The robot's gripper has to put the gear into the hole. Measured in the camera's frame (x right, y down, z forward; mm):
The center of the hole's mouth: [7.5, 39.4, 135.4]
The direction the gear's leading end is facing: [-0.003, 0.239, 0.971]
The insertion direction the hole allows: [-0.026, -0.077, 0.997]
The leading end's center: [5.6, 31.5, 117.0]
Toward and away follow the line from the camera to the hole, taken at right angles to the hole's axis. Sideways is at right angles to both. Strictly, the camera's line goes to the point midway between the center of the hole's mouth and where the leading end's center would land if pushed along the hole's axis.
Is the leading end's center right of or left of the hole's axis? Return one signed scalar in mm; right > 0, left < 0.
-0.3

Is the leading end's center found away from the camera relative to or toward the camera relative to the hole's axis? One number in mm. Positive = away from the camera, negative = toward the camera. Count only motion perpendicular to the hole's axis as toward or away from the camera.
-9.6

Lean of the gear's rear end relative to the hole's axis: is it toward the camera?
yes
